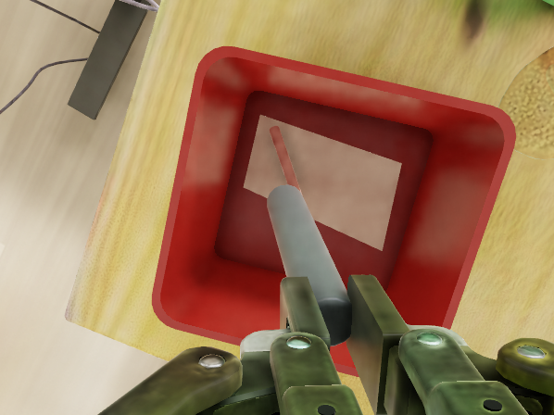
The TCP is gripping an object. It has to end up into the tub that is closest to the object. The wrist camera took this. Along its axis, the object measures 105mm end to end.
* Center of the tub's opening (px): (320, 225)
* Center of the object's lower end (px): (284, 201)
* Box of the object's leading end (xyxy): [266, 183, 302, 218]
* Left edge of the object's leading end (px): (266, 201)
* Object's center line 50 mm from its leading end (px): (301, 245)
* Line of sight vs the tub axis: 11°

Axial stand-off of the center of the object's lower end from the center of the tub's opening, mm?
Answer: Unclear from nearly end-on: probably 0 to 24 mm. A look from the side would settle it.
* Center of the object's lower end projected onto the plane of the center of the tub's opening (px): (285, 199)

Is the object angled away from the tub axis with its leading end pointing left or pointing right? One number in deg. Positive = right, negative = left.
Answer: -9

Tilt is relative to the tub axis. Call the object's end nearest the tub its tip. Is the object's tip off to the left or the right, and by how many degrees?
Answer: The left, 9°

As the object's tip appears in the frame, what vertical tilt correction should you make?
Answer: Tip tilted down

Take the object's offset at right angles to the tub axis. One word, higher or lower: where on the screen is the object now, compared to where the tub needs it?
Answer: higher

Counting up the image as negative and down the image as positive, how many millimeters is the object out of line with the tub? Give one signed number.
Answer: -11.6 mm
